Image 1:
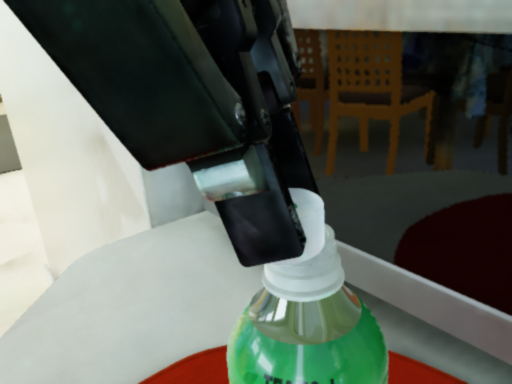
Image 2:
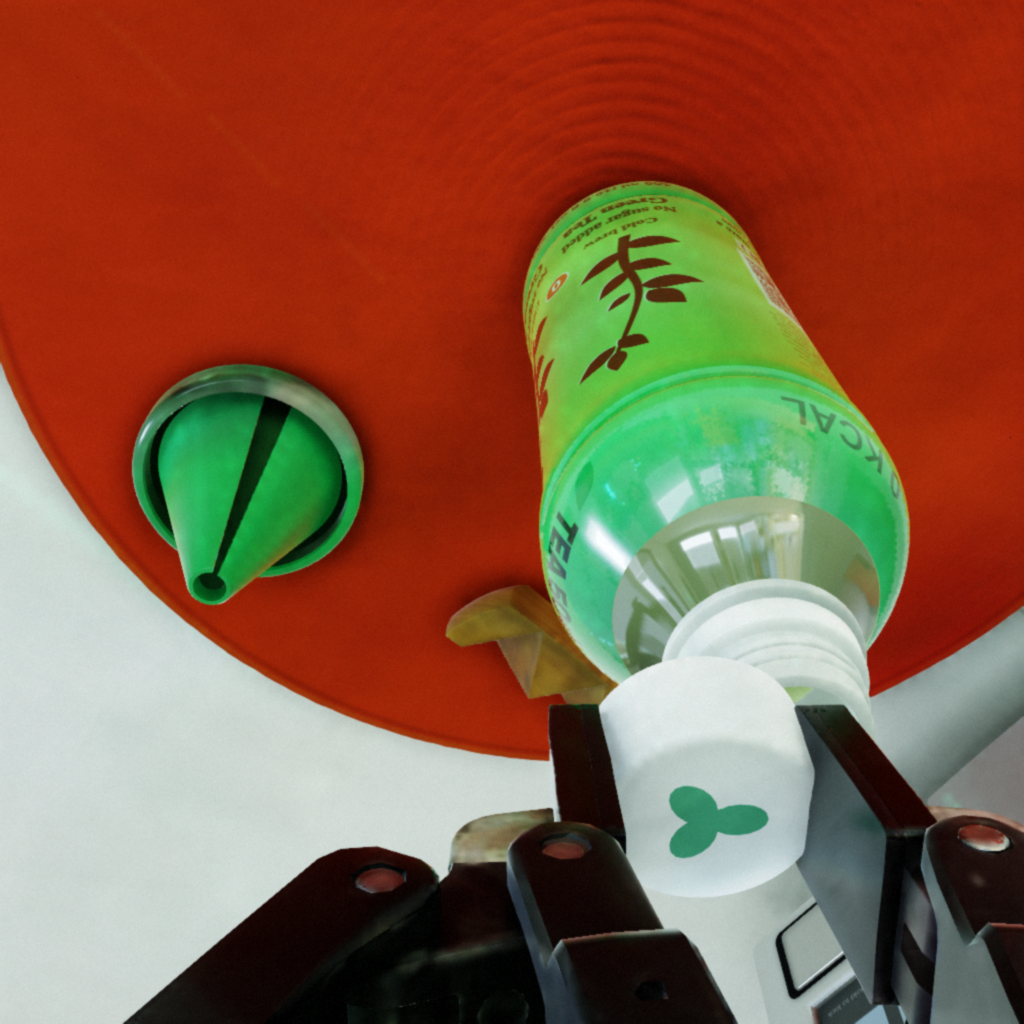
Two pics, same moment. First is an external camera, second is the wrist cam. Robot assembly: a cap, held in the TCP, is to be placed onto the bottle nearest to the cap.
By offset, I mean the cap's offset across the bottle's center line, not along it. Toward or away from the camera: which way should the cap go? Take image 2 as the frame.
Away from the camera
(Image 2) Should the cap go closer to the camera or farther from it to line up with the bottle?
Farther
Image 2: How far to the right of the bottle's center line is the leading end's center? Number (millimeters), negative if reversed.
-13.2
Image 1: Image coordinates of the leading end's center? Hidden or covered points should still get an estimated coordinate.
(281, 243)
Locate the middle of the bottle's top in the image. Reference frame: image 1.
(301, 233)
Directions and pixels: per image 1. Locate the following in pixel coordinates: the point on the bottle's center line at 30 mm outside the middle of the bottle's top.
(298, 159)
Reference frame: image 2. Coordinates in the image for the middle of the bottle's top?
(789, 744)
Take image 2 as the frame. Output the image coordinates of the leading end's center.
(691, 738)
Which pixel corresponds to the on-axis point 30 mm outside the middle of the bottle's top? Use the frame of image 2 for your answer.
(841, 902)
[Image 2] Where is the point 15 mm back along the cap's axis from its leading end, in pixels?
(709, 814)
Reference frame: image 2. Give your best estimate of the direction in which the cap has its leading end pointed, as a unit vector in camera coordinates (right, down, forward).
[-0.02, -0.51, 0.86]
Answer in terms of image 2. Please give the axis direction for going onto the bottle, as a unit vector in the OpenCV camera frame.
[-0.02, -0.49, 0.87]
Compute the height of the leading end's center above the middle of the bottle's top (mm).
3.6 mm
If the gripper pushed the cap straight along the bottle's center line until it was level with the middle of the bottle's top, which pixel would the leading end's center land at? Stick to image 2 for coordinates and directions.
(688, 722)
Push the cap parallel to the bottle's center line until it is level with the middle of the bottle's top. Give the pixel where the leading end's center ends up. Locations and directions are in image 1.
(281, 252)
